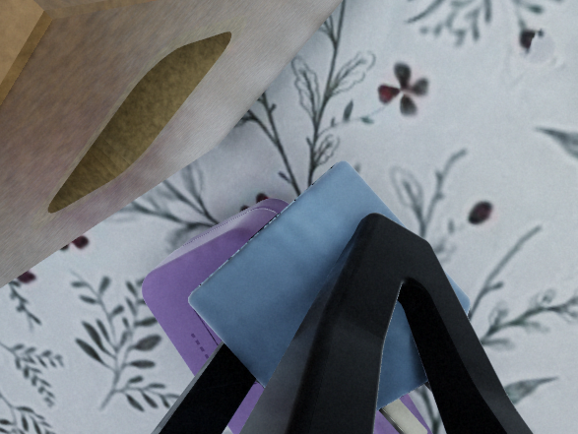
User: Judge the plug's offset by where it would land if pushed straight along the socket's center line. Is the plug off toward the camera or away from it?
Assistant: away
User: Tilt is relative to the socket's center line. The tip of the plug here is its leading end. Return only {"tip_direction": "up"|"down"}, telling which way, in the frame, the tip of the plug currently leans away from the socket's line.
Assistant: {"tip_direction": "up"}
